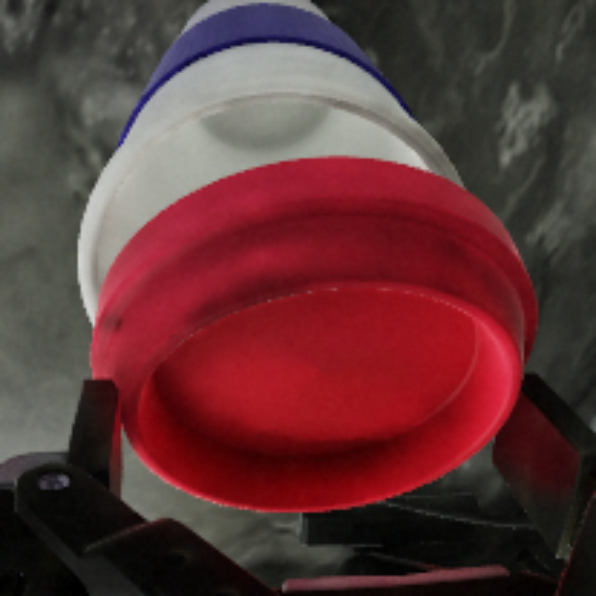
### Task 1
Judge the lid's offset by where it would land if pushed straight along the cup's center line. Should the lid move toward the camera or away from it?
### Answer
toward
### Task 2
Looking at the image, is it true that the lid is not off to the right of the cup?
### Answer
No
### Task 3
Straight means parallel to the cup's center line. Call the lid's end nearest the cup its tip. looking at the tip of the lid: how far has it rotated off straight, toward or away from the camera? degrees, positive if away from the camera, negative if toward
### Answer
-15.0°
